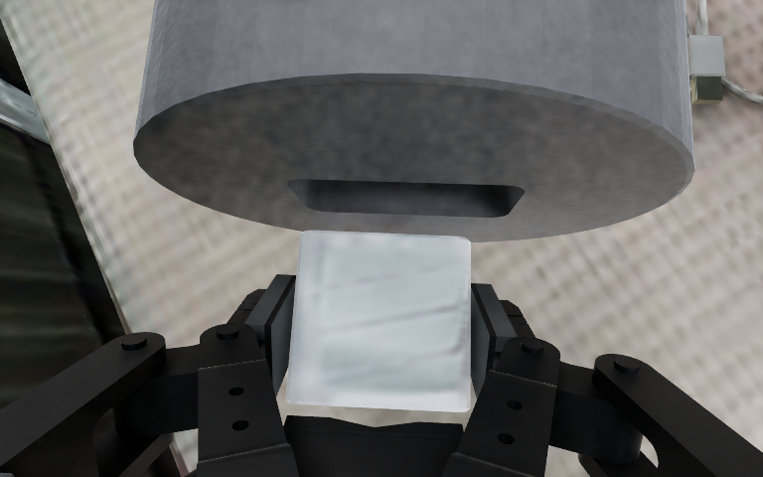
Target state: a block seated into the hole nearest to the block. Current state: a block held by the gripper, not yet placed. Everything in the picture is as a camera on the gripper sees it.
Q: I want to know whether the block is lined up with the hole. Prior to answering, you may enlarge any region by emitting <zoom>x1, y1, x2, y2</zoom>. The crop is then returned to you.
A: <zoom>190, 27, 640, 477</zoom>
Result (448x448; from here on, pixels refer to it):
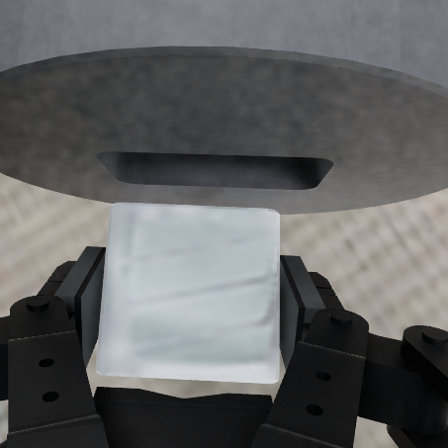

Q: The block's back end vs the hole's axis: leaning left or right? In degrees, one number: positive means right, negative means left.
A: 1
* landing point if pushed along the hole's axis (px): (195, 196)

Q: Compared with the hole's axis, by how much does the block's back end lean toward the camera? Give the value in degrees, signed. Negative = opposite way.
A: 3

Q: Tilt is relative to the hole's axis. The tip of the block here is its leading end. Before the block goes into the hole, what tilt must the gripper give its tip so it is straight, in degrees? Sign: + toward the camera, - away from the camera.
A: +3°

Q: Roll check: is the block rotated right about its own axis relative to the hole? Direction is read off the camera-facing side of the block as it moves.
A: yes

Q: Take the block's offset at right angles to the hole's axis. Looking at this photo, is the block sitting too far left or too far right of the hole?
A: It's sitting too far left.

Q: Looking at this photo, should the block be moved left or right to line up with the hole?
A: It should be moved right.

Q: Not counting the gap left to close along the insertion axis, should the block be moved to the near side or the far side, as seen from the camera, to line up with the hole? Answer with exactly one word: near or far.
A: near
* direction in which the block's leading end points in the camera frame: [0.05, -0.97, 0.23]

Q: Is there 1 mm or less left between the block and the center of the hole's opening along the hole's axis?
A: no
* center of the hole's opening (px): (214, 172)
